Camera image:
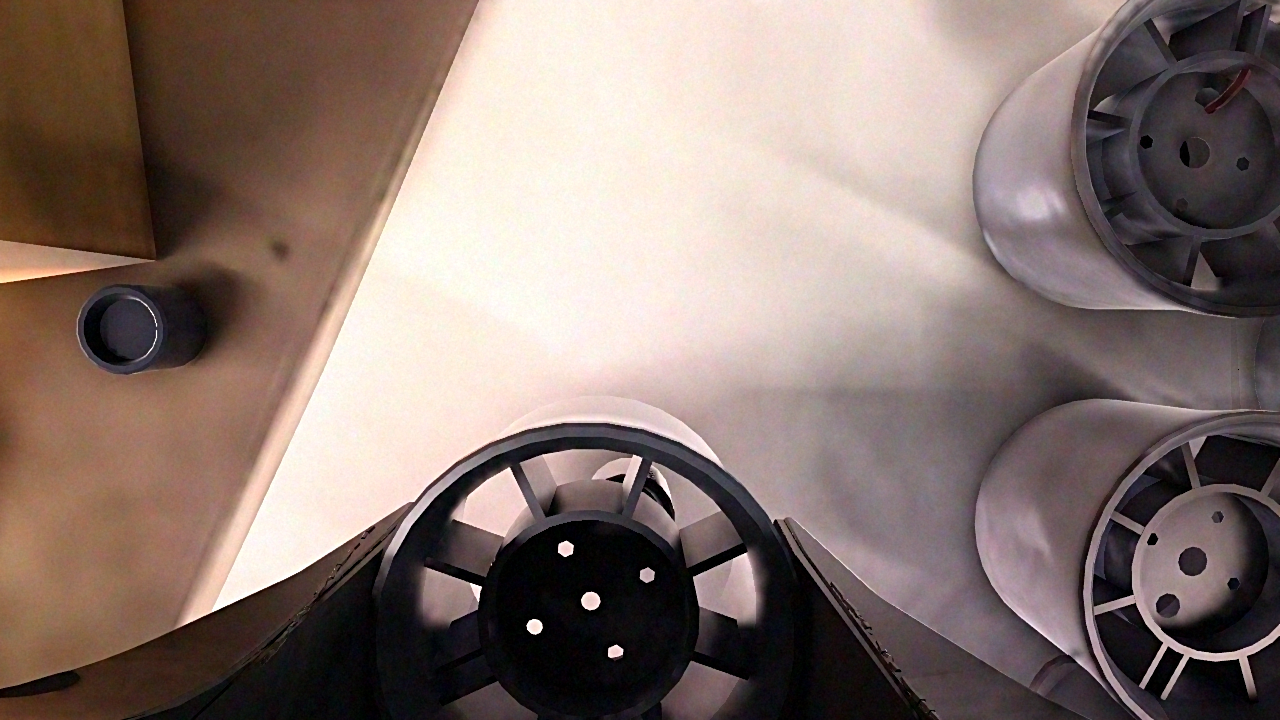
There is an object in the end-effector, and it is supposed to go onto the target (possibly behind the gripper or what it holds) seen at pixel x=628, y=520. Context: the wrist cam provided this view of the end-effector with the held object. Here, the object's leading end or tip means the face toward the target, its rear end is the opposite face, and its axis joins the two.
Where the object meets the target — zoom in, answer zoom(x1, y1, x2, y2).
zoom(390, 270, 840, 720)
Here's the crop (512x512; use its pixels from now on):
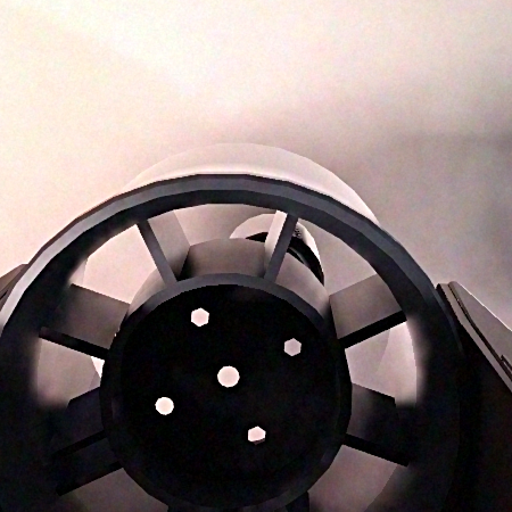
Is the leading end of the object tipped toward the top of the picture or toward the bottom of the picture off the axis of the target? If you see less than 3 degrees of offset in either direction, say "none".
none
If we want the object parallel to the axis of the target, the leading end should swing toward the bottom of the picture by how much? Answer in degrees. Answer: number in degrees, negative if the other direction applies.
+1.0
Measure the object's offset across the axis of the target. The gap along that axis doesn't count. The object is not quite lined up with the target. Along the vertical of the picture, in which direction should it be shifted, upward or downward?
Upward
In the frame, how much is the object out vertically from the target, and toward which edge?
1 mm, toward the bottom edge
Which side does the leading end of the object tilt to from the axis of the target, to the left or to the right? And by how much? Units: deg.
right, 0.3 degrees
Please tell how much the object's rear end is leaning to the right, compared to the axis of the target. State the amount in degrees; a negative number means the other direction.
-0.3
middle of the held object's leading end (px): (237, 305)
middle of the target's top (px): (271, 284)
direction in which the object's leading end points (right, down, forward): [-0.01, -0.08, 1.00]
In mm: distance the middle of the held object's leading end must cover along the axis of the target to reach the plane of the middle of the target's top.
Can't tell exactly when looking along the axis: about 0 to 14 mm. A side view would help.
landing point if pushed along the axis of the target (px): (238, 292)
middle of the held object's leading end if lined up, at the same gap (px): (272, 297)
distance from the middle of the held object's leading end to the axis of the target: 6 mm
